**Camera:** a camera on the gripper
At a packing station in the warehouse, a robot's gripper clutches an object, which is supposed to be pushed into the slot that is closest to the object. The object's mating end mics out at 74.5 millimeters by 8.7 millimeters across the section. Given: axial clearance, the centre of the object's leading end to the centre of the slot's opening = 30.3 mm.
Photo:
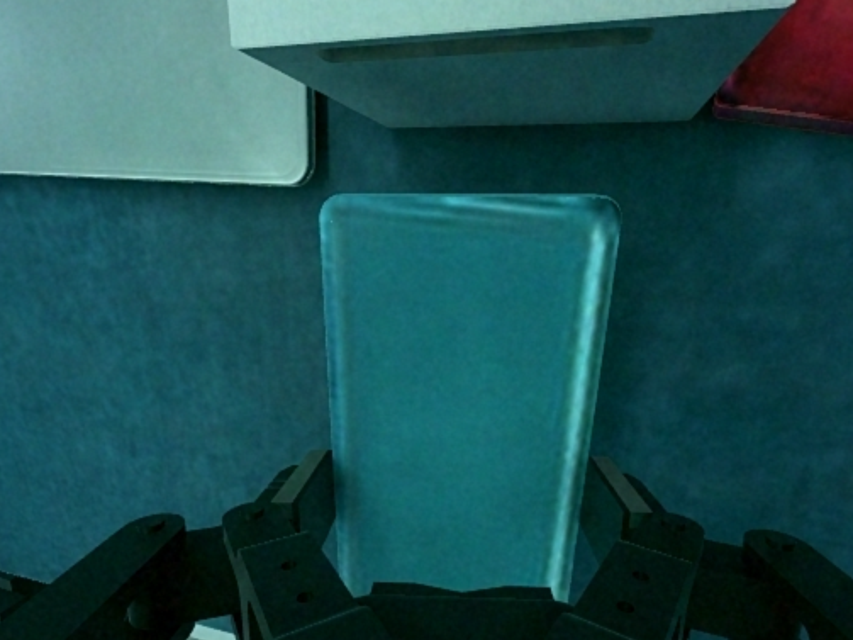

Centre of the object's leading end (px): [466, 191]
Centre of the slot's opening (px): [471, 46]
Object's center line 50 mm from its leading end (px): [465, 385]
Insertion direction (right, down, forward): [0.03, -0.96, -0.28]
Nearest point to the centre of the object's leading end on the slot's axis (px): [465, 191]
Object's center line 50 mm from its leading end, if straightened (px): [457, 389]
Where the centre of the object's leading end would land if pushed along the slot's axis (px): [472, 46]
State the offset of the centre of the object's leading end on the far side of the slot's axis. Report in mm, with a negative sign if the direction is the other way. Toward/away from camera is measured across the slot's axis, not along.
0.2
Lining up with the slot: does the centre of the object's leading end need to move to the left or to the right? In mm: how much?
Left, 0.1 mm
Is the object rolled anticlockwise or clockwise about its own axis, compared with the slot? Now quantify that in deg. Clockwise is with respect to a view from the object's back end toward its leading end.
Clockwise, 15 degrees
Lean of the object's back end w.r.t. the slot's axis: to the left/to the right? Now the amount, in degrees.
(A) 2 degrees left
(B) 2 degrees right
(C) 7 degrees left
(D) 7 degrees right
B
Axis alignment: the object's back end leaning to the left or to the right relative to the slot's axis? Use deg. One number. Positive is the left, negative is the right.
-2
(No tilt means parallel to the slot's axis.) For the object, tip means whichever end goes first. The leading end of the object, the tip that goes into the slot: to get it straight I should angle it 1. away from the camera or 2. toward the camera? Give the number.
1
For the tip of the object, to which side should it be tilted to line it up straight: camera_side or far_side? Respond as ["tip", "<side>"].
["tip", "far_side"]
